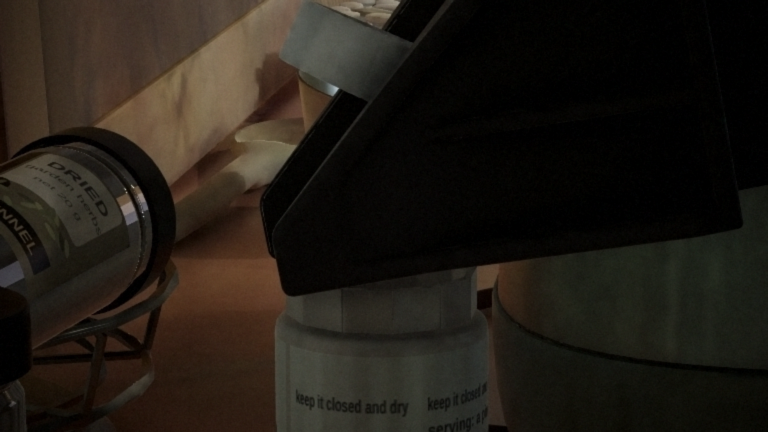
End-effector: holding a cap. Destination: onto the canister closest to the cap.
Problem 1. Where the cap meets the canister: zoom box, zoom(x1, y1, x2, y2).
zoom(200, 0, 590, 390)
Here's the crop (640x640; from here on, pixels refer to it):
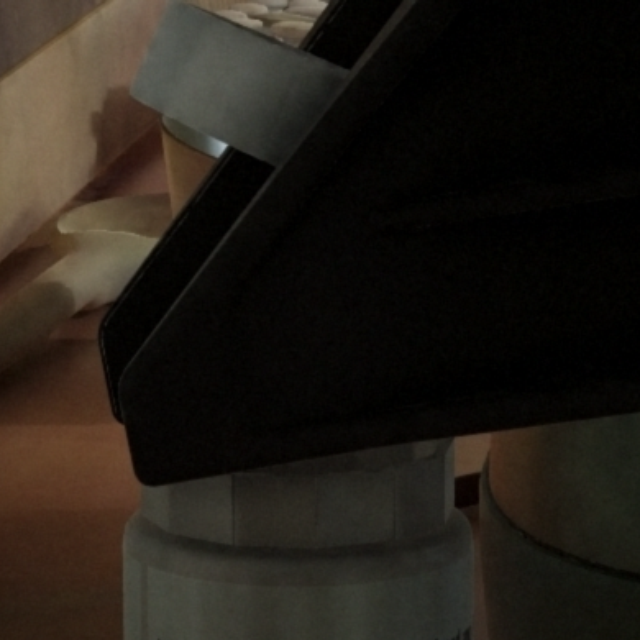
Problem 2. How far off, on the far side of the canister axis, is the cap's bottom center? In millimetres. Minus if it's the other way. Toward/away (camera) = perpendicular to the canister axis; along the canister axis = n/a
-9.3
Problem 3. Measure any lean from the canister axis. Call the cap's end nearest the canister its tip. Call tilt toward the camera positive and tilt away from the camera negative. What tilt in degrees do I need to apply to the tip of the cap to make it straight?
-7°
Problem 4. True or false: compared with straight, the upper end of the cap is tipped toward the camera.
False
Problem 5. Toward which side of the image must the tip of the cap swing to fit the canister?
Right
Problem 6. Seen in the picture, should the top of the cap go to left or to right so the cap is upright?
left
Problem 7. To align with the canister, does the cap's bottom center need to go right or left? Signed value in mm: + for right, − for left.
-0.3
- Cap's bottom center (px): (299, 168)
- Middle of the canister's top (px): (298, 441)
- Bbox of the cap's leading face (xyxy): [128, 93, 471, 244]
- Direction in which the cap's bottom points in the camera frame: [-0.40, 0.91, 0.07]
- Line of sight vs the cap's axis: 88°
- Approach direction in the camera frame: [0.00, 0.98, 0.21]
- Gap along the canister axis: 33.1 mm
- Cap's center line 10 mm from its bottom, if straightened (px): (299, 79)
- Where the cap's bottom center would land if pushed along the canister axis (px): (300, 460)
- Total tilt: 25°
